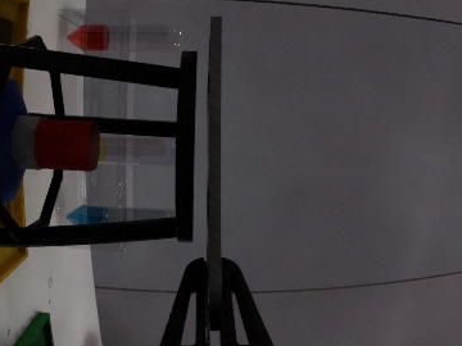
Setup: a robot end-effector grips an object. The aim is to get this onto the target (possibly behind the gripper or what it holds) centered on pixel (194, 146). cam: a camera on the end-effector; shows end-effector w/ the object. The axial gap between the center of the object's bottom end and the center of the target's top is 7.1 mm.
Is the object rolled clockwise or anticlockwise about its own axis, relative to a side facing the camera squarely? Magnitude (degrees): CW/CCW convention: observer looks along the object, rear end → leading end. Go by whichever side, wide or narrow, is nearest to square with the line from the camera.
clockwise, 1.9 degrees
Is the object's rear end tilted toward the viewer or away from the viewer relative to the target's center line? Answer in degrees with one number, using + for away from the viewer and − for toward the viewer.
-1.2
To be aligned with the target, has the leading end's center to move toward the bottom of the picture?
no
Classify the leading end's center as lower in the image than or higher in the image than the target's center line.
lower
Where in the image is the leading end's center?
[207, 176]
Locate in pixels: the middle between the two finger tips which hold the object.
[212, 269]
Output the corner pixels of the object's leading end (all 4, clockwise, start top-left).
[210, 16], [209, 331], [206, 270], [207, 89]
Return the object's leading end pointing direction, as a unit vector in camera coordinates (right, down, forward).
[-1.00, -0.01, -0.09]
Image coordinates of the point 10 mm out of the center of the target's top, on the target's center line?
[214, 146]
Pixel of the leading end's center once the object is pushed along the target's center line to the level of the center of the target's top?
[193, 176]
